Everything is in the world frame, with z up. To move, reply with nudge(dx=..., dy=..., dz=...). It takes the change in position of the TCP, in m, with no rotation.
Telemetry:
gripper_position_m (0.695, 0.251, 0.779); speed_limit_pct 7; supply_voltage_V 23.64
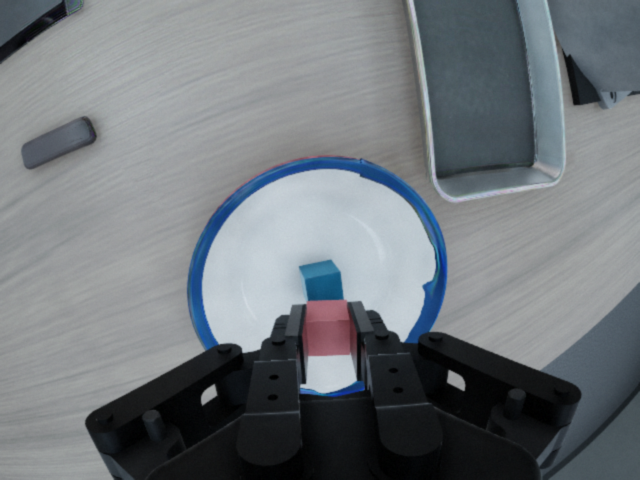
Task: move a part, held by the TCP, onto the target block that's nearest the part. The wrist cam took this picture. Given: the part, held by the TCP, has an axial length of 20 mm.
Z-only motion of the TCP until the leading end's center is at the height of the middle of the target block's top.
nudge(dx=0.000, dy=0.000, dz=-0.015)

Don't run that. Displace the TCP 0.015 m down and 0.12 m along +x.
nudge(dx=0.120, dy=0.000, dz=-0.015)
